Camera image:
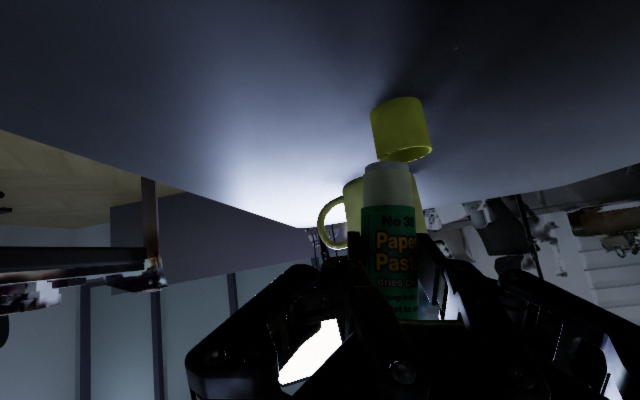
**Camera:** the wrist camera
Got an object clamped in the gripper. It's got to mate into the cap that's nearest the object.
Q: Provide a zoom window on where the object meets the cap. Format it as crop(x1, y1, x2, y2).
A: crop(270, 110, 490, 330)
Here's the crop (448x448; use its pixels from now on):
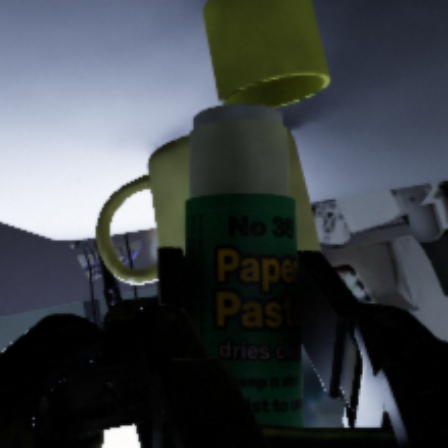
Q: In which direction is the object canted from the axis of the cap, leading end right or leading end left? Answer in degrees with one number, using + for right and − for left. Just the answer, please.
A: 9.2
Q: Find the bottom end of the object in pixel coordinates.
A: (236, 116)
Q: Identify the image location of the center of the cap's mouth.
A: (273, 94)
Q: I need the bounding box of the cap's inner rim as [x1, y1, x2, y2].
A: [224, 75, 325, 110]
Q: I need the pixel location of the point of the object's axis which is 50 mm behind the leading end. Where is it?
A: (241, 294)
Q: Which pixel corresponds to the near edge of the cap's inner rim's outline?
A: (272, 79)
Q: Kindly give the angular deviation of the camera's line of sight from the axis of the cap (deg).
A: 74.2 deg
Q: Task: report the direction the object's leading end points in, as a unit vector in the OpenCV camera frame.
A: [0.02, -0.98, 0.18]
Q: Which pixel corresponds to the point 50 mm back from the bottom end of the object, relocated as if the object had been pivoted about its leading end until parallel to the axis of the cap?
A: (272, 292)
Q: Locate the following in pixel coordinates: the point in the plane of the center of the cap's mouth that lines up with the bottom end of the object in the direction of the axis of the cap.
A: (234, 102)
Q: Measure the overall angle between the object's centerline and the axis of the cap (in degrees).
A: 9.5 deg
